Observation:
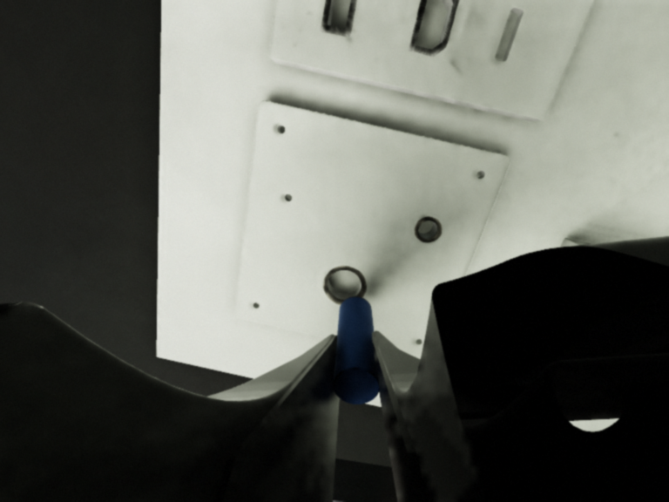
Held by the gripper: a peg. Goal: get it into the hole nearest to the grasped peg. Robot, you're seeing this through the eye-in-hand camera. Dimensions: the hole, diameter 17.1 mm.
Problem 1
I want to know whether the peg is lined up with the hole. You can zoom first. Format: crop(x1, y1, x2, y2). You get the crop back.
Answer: crop(260, 230, 430, 400)
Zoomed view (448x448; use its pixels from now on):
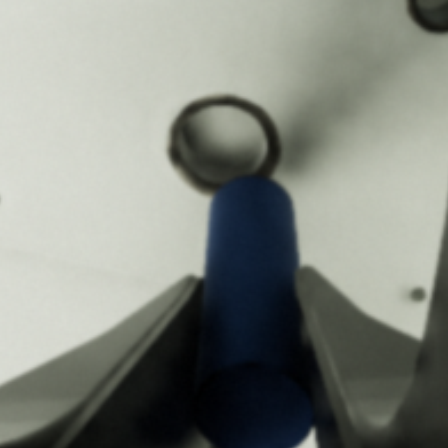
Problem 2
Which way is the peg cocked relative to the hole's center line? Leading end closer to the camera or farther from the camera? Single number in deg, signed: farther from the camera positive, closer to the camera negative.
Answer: 0
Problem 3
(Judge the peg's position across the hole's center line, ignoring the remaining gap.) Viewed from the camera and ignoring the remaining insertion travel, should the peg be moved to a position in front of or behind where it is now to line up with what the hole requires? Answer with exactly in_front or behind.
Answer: in_front
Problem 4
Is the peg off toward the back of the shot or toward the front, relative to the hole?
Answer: Toward the back
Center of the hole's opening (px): [222, 146]
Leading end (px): [251, 211]
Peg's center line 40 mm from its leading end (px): [253, 363]
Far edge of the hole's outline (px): [221, 185]
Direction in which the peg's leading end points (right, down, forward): [0.06, -0.34, 0.94]
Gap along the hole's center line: 12 mm
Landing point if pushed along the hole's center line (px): [251, 181]
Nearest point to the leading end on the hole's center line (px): [220, 174]
